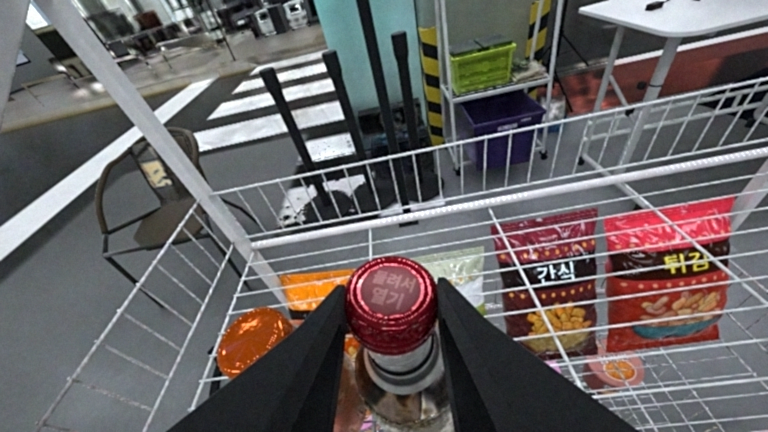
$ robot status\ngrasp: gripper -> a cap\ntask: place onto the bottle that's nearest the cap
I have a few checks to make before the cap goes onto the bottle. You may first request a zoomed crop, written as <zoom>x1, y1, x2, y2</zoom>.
<zoom>330, 260, 490, 420</zoom>
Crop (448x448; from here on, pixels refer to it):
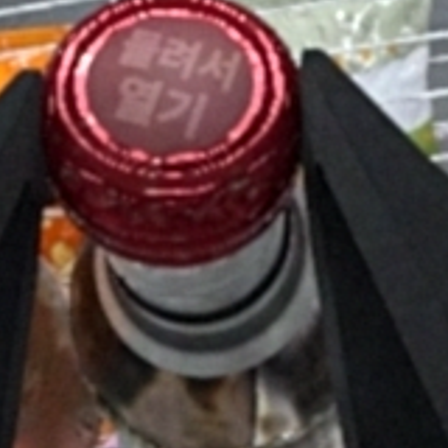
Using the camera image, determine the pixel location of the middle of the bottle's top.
(181, 181)
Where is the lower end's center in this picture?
(173, 145)
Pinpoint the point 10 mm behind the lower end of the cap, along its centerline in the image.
(170, 105)
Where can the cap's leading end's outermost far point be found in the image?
(137, 51)
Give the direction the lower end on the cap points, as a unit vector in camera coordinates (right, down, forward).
[0.05, 0.78, 0.62]
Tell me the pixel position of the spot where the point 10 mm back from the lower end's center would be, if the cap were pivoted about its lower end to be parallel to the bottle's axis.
(160, 110)
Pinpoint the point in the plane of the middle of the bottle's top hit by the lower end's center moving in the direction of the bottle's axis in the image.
(196, 209)
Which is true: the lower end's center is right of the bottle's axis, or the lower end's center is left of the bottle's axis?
Right
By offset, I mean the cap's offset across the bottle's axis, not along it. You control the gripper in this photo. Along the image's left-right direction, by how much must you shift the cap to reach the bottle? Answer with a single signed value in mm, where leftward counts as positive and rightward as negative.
+0.9 mm
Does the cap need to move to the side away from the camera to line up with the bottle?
Yes
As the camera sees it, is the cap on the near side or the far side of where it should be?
the near side
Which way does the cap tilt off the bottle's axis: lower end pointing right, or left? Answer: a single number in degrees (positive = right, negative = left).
-9
